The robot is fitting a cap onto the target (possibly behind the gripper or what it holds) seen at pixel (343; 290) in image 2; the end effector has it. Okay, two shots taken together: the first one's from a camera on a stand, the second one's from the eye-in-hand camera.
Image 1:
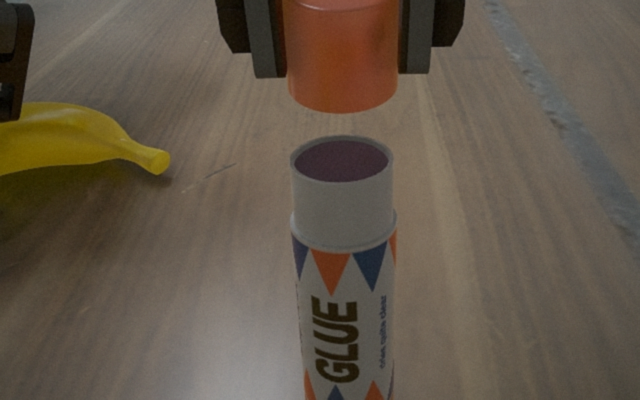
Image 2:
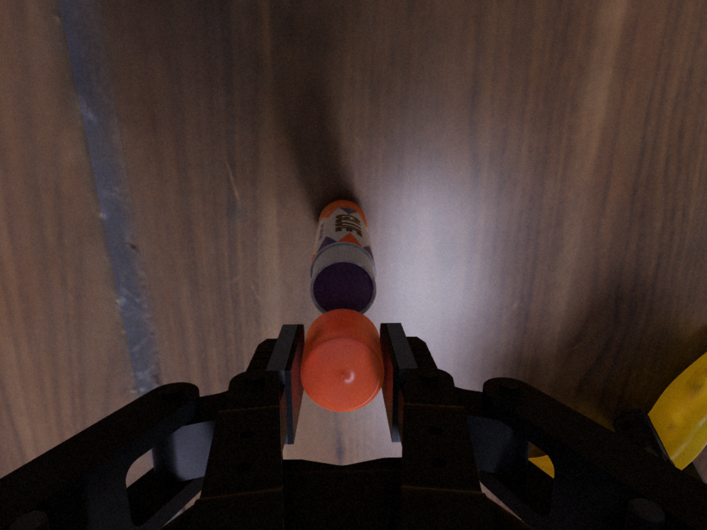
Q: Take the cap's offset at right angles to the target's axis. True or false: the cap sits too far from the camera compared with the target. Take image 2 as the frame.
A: True
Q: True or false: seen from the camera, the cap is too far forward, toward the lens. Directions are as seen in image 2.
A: False
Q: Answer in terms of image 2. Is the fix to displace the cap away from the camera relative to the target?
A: No
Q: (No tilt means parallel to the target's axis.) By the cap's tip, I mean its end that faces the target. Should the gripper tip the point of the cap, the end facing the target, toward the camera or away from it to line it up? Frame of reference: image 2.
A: Toward the camera
